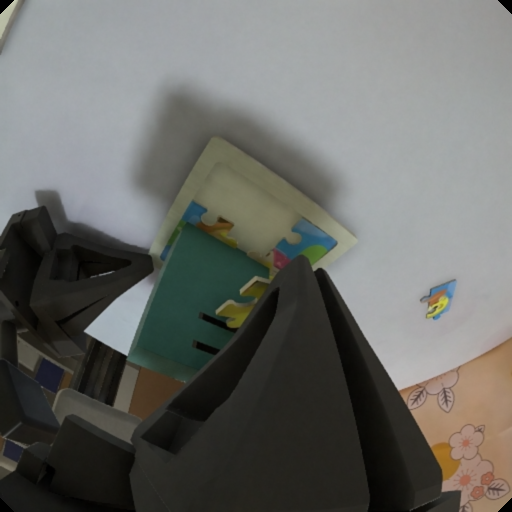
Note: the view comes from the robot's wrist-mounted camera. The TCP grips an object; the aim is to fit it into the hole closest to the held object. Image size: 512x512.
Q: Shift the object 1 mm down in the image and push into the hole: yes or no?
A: No. Turn the object 16.0 deg clockwise, as seen from its rear end. Then make that move, and slide it straight in.

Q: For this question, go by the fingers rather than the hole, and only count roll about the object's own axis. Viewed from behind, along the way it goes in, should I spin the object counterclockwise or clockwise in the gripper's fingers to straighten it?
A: clockwise

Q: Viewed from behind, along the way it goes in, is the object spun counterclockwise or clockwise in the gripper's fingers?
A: counterclockwise
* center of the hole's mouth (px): [230, 327]
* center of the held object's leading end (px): [231, 325]
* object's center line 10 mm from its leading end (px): [242, 317]
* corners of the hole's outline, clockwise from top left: [203, 313], [255, 335], [254, 340], [202, 319]
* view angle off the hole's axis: 39.7 deg
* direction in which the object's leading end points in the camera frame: [-0.60, 0.57, 0.56]
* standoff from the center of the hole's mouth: 1 mm
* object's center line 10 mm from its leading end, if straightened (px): [242, 317]
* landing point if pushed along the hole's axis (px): [229, 326]
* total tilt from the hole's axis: 0.8 deg
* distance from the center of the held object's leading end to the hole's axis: 1 mm
